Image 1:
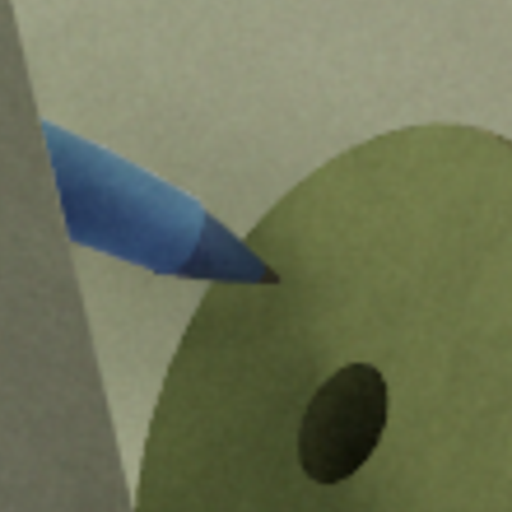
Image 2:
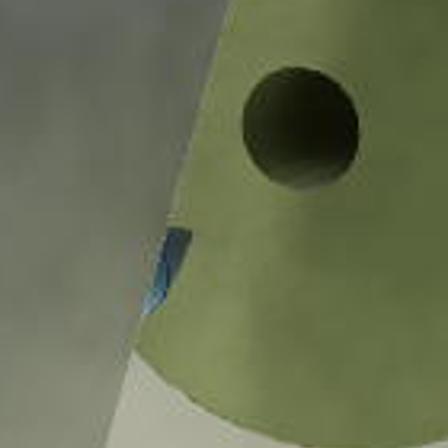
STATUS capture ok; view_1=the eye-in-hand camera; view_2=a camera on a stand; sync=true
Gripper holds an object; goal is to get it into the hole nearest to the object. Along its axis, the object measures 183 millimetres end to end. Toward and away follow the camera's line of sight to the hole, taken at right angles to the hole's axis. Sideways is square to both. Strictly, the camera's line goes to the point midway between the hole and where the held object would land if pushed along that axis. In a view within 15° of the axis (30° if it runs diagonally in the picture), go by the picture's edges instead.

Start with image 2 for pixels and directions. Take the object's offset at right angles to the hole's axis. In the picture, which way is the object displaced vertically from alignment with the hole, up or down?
Down

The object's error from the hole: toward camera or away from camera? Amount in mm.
Away from camera, 7 mm.

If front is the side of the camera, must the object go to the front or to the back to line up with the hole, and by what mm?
To the front, 7 mm.

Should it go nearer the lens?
Yes
